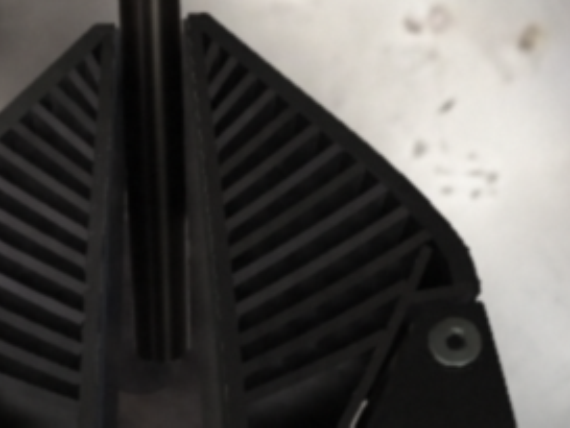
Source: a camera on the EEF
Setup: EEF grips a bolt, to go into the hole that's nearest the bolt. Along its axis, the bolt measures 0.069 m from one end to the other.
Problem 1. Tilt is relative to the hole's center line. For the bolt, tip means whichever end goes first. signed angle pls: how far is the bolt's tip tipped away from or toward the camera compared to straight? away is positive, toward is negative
-25°
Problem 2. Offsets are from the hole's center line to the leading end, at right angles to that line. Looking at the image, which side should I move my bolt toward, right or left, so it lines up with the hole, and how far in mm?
Left, 3.3 mm
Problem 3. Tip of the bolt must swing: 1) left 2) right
1
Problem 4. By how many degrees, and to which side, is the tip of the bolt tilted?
5° to the right
